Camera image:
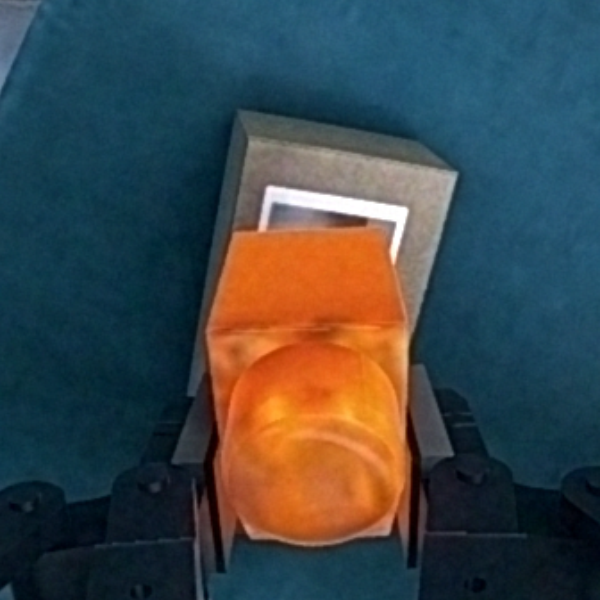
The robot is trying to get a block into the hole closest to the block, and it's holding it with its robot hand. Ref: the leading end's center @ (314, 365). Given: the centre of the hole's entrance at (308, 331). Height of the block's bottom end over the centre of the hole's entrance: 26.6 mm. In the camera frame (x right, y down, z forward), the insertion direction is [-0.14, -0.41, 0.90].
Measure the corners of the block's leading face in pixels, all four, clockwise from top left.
(232, 231), (384, 225), (382, 477), (255, 480)

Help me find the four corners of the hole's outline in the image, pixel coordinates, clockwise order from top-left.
(271, 201), (397, 221), (338, 440), (226, 430)

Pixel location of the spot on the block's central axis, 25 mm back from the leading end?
(314, 434)

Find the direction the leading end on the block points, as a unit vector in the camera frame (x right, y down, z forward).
[0.03, -0.42, 0.91]

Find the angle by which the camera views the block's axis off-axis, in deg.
30

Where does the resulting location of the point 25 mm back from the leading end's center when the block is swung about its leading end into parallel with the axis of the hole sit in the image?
(337, 433)

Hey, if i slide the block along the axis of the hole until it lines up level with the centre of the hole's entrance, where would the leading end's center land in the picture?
(295, 311)

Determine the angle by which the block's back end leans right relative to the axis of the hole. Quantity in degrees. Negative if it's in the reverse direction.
-9

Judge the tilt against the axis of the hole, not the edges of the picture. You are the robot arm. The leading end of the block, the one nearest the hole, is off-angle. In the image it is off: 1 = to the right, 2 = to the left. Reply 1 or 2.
1

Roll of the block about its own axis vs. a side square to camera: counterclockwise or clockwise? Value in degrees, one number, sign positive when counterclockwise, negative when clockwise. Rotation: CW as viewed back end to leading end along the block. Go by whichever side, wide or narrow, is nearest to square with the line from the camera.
2

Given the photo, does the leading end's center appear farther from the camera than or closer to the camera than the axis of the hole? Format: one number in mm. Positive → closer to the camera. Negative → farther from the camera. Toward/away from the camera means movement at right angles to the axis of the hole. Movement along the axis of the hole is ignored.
6.4

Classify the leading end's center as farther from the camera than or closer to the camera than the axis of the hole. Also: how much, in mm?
6.4 mm closer

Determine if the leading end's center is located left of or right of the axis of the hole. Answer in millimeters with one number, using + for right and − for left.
-1.2

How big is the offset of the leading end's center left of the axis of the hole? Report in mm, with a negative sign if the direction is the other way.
1.2

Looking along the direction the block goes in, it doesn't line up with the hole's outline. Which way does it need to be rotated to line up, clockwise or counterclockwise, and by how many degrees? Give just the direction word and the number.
clockwise 14
